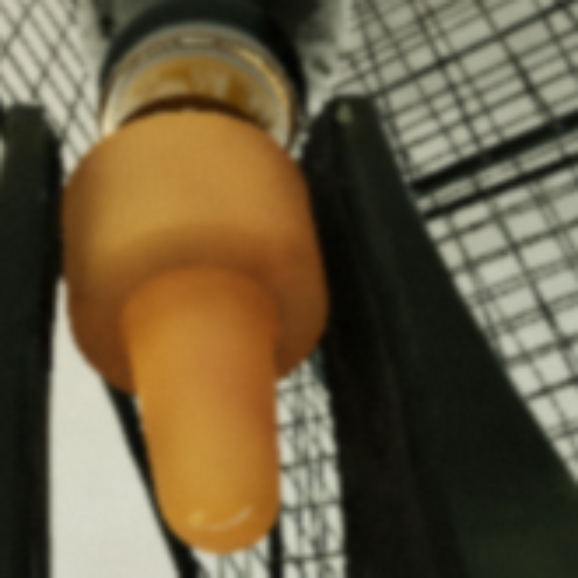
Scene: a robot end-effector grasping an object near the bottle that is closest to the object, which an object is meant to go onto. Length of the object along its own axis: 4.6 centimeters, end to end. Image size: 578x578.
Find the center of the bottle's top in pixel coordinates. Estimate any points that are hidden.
(190,178)
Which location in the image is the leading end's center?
(183,210)
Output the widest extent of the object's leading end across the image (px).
247
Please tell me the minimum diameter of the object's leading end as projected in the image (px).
190
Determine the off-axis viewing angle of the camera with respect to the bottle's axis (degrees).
28
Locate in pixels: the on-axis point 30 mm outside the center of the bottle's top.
(174,303)
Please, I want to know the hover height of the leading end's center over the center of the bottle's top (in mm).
9.6
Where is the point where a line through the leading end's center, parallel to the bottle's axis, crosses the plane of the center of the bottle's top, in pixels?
(188,176)
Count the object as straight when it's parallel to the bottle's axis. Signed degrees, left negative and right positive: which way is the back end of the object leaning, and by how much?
+9°
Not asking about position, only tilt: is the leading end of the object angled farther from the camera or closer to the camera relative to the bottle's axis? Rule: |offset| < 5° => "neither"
closer
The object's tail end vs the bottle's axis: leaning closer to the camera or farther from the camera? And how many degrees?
10° farther
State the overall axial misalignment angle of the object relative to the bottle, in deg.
14
